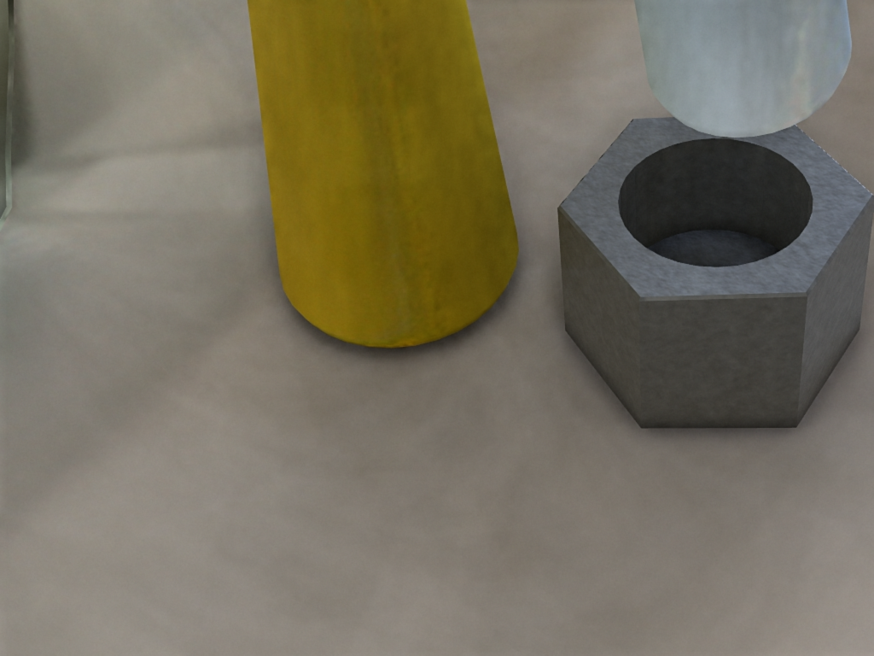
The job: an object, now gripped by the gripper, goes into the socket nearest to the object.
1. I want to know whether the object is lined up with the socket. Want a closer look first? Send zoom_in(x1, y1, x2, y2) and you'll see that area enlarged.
zoom_in(464, 0, 874, 410)
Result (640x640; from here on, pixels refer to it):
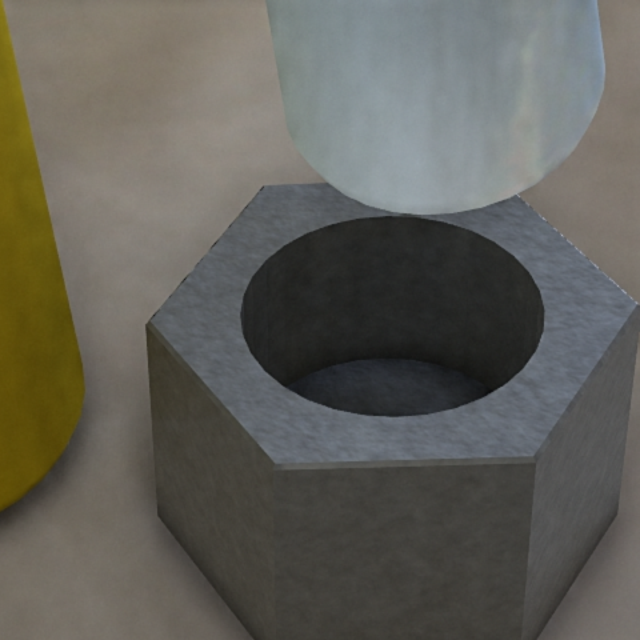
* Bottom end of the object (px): (445, 109)
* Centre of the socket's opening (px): (391, 312)
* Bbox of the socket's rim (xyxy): [241, 216, 544, 416]
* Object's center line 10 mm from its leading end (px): (436, 45)
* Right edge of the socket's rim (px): (545, 315)
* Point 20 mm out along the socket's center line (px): (394, 187)
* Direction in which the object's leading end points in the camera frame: [0.25, 0.61, 0.75]
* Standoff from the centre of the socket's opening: 32.3 mm
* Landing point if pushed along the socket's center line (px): (436, 318)
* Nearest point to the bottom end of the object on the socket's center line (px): (396, 104)
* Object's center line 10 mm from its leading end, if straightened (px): (448, 38)

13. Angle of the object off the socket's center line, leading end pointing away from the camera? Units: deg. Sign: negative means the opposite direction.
6

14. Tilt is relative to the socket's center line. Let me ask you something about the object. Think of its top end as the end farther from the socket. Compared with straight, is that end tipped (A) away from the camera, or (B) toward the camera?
B

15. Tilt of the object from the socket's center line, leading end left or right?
Right

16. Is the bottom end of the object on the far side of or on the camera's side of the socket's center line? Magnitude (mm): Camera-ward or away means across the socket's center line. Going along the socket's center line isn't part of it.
0.9 mm to the camera's side

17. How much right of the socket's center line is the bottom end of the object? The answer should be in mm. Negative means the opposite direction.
5.6

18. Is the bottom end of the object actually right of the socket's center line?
Yes
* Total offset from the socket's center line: 5.7 mm
